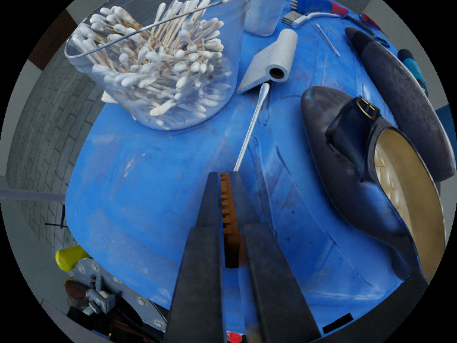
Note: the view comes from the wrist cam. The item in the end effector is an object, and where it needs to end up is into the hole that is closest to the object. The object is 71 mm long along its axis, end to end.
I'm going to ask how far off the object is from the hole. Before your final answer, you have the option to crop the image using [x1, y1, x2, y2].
[220, 40, 320, 140]
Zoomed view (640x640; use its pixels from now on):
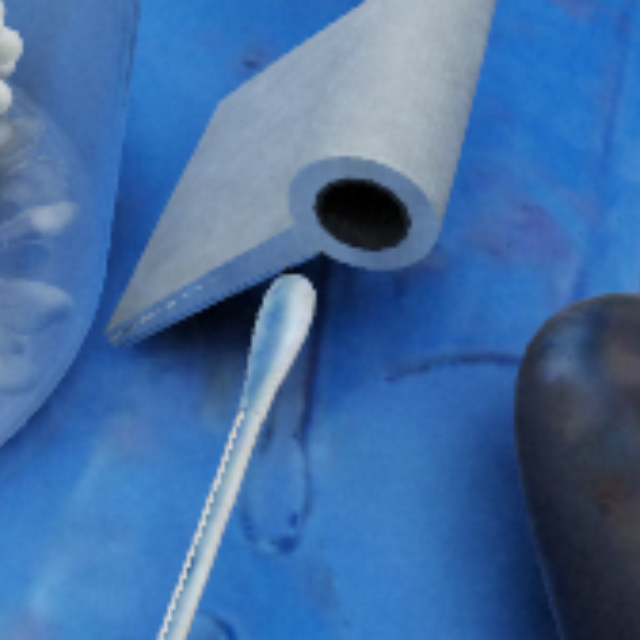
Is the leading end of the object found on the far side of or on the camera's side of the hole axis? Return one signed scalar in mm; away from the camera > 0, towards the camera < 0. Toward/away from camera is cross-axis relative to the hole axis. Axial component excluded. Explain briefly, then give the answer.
Leading end at [297, 279], hole at [362, 215]
Gap along the axis ≈ 2.6 mm
Pushed straight in, it lands at [304, 261]
Its miss has a component of 62.8 px away from the camera
Scale that way ≈ 7.73 px/mm
Offset = 62.8 / 7.73 = 8.1 mm
Answer: 8.1
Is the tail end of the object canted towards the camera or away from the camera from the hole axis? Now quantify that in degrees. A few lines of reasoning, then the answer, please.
If it were straight, the object would be seen about 48° from end-on
It's seen about 55° from end-on
Its tail end leans 55 - 48 = 7° away from the camera, so its leading end points towards the camera
Answer: away, 7°
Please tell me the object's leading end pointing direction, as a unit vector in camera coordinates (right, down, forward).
[0.34, -0.94, 0.00]
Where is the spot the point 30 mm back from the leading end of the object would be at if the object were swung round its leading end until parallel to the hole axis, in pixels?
[194, 555]
